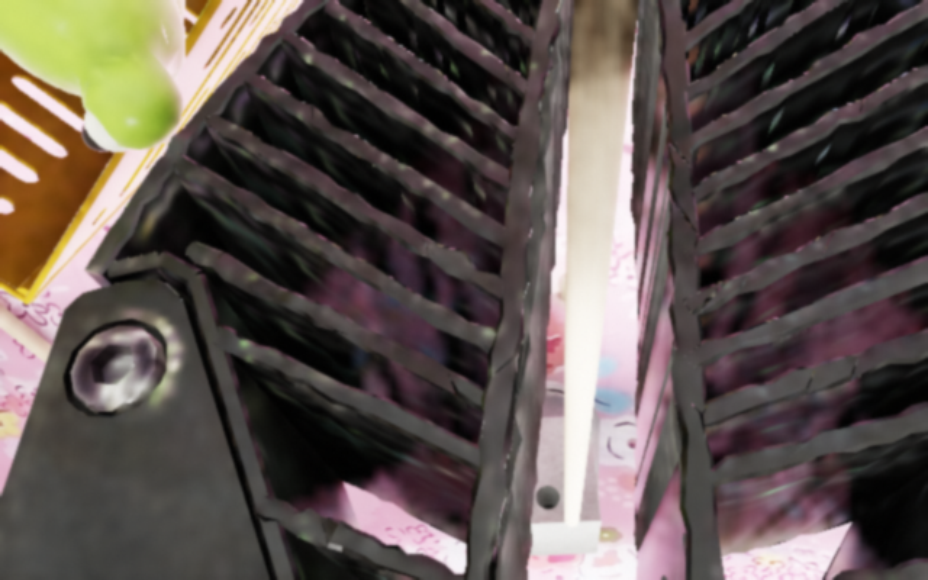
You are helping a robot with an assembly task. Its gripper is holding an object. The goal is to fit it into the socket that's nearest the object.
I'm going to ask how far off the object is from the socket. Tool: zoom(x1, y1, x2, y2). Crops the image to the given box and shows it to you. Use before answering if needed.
zoom(510, 430, 660, 580)
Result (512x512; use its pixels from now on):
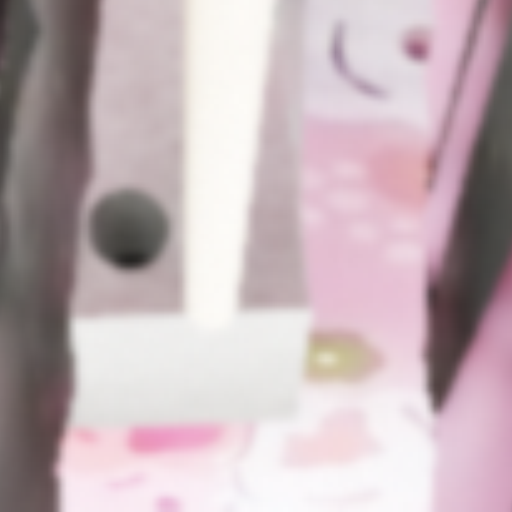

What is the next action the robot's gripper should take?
Shift the object 7.0 mm to the left and 7.9 mm away from the viewer. Then guide it straight in.
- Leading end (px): (209, 307)
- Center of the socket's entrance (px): (128, 228)
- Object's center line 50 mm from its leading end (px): (221, 121)
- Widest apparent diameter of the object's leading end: 52 px
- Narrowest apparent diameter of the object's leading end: 50 px
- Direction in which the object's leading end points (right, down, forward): [0.10, 0.52, 0.85]
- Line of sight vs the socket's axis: 17 deg
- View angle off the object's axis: 15 deg
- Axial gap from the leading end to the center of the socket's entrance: 3.2 mm
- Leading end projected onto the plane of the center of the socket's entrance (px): (209, 317)
